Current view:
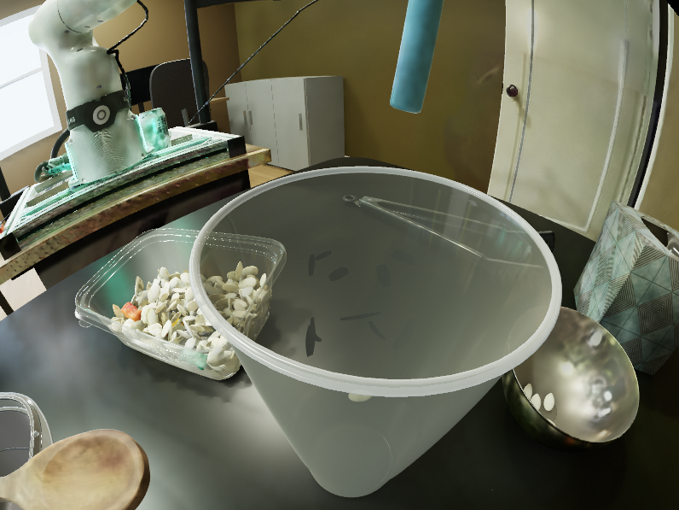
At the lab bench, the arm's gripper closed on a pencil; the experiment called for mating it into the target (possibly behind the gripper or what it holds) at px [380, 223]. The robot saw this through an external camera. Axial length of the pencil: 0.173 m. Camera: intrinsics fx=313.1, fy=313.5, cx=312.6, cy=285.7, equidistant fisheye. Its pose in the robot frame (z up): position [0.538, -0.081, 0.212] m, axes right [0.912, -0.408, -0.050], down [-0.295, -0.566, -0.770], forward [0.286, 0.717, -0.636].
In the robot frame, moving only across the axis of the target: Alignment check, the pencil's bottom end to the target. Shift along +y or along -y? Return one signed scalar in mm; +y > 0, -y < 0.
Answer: 5.6
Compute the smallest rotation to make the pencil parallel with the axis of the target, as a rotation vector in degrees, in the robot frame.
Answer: [-5, -8, 0]
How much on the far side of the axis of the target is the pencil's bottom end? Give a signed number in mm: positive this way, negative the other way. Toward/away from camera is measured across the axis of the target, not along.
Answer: -4.0
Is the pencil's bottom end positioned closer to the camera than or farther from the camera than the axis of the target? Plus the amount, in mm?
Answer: Closer, 4.0 mm
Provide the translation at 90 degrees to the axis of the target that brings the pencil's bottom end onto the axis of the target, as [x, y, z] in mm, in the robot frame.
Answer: [-0.6, 5.6, 0.0]
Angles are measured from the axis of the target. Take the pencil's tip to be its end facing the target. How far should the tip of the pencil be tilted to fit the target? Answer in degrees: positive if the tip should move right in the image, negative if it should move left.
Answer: +9.5°
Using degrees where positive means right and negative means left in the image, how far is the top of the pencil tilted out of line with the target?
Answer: 9.5°
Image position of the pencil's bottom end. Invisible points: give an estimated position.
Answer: [404, 110]
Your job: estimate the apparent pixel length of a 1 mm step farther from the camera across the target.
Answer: 1.8
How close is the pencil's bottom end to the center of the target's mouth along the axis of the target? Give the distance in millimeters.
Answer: 29.9 mm
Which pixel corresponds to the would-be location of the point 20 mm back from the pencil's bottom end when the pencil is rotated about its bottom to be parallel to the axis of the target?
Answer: [405, 18]
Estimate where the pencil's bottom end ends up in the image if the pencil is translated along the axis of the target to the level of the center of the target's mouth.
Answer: [395, 232]
